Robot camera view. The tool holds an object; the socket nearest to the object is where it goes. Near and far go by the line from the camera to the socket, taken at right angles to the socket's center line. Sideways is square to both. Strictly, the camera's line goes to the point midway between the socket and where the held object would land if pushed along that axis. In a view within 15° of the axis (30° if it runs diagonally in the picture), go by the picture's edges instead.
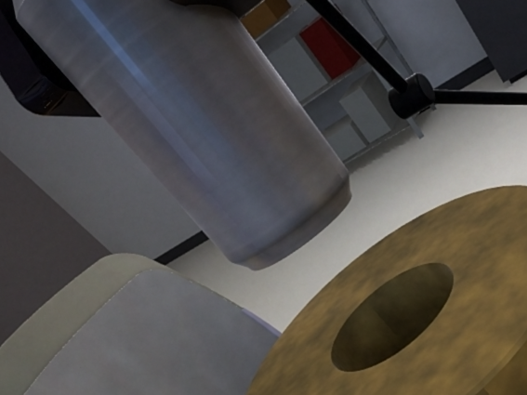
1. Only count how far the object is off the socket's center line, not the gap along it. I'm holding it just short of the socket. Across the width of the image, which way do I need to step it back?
To the right.
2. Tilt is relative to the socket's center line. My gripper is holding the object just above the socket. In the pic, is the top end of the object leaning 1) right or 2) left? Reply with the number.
1
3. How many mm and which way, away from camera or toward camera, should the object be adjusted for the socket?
11.8 mm toward the camera.
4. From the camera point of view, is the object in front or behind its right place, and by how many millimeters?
Behind, 11.8 mm
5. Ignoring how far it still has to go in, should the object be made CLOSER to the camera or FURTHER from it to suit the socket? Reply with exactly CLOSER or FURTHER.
CLOSER
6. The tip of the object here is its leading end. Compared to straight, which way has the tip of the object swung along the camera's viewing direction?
Toward the camera
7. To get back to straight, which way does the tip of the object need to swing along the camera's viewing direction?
Away from the camera
